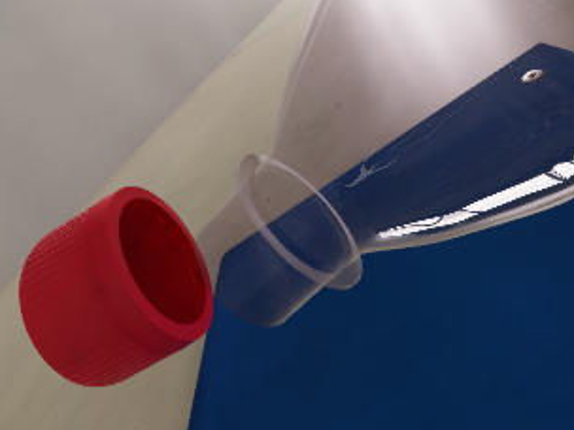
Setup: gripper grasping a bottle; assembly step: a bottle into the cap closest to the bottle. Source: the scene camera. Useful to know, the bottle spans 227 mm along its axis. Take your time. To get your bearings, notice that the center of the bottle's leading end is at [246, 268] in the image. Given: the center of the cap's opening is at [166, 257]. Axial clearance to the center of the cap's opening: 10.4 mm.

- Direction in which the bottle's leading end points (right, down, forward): [-0.68, 0.70, 0.21]
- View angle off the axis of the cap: 64°
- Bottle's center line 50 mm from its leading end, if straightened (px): [454, 145]
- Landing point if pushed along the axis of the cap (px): [202, 294]
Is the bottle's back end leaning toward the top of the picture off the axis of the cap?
Yes
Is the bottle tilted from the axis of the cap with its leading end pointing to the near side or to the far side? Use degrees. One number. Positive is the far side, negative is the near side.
16
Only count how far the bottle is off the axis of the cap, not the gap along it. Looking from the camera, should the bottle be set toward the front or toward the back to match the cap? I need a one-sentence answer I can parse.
It should be set toward the front.
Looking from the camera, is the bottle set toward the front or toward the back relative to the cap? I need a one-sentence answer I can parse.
It is set toward the back.
